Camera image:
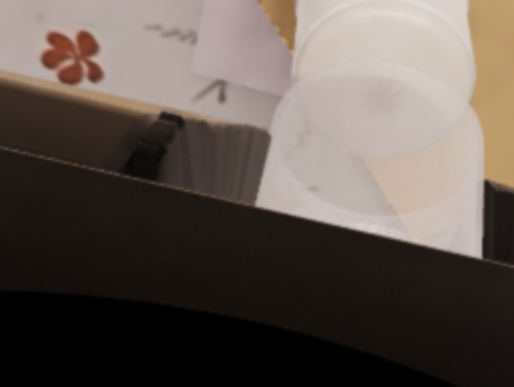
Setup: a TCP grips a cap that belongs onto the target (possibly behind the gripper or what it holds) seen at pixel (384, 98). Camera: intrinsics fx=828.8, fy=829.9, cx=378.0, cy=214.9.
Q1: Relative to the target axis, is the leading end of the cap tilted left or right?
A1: Right
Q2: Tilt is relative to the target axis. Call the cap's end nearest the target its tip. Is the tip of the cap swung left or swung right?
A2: It's swung right.
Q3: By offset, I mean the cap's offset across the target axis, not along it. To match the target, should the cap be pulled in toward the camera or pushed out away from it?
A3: Pulled in
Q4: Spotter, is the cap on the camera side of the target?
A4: No
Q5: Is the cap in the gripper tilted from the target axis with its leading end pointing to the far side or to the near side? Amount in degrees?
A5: 4.5° to the near side
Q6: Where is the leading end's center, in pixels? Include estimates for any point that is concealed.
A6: [376, 145]
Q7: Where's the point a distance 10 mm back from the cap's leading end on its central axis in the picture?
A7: [369, 204]
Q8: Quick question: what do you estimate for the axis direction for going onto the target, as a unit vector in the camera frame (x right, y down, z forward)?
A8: [-0.01, -0.67, 0.74]
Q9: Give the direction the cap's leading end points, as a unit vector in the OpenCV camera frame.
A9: [0.08, -0.73, 0.68]
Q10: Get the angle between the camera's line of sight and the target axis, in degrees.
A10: 34.1
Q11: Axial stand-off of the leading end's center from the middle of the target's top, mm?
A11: 5 mm
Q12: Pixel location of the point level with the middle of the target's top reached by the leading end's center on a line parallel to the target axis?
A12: [376, 123]
